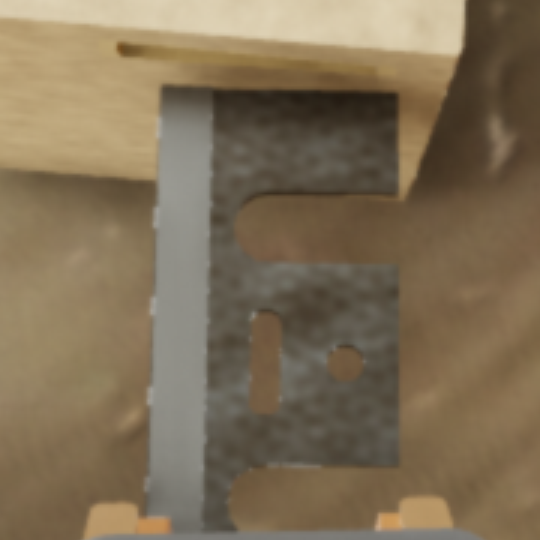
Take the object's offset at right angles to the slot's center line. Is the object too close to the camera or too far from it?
Too far
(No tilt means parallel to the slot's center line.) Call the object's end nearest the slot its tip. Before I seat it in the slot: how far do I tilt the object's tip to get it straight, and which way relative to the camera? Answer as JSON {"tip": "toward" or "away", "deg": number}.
{"tip": "toward", "deg": 2.8}
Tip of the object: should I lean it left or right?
Right.
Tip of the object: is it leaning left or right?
Left.
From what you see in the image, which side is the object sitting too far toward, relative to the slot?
The right
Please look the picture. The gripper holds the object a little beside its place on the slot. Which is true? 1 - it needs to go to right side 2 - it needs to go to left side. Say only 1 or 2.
2
